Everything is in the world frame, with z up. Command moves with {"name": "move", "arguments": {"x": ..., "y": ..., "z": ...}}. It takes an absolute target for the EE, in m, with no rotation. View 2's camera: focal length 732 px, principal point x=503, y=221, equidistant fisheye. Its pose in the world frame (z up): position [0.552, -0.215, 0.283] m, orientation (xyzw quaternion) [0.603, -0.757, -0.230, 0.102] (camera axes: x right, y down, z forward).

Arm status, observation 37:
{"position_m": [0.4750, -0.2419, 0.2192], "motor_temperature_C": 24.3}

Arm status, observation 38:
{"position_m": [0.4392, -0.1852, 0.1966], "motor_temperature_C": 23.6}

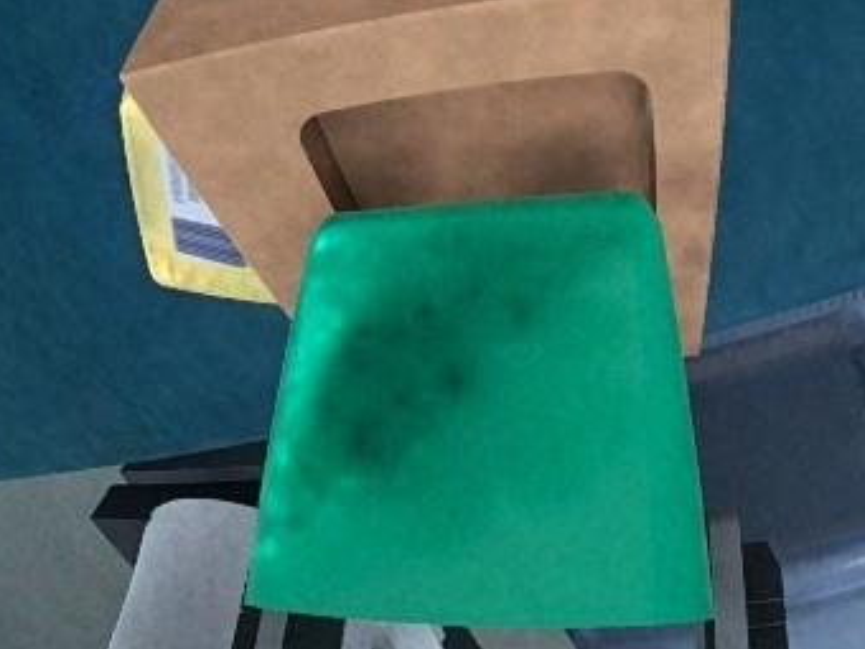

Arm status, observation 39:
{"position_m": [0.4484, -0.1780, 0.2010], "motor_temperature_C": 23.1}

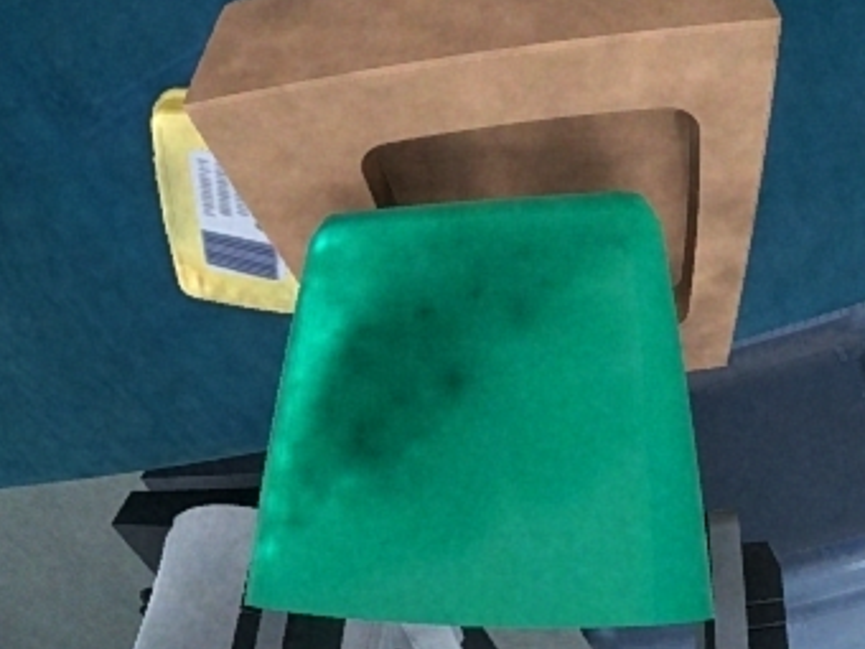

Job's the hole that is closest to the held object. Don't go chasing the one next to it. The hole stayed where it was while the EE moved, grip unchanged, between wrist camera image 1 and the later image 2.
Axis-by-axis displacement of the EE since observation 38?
[0.0092, 0.0072, 0.0044]
